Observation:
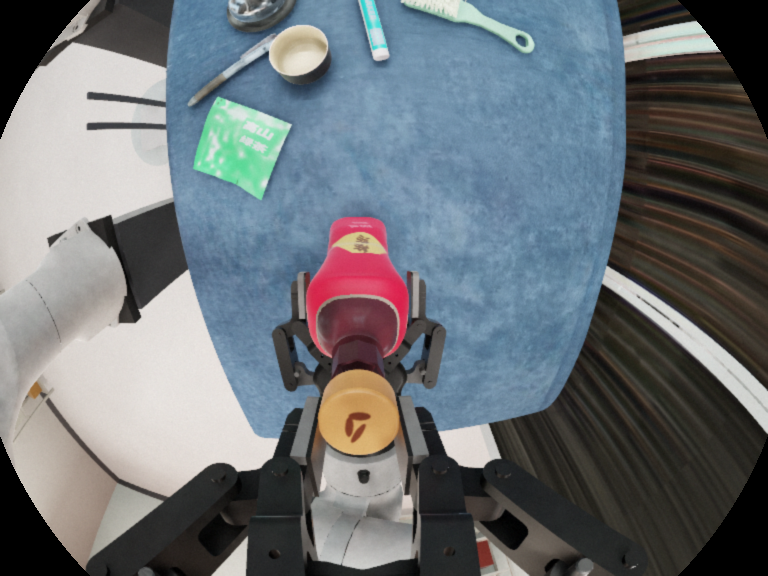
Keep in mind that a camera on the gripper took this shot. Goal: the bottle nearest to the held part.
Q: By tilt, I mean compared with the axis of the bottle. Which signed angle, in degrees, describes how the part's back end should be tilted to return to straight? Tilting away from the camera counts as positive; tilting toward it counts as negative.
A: +20°
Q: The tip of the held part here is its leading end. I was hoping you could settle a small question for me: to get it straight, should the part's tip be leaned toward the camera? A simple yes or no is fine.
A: Yes
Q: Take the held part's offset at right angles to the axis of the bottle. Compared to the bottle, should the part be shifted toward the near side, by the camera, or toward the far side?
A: Toward the far side, 2.5 mm.
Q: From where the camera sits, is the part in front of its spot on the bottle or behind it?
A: in front
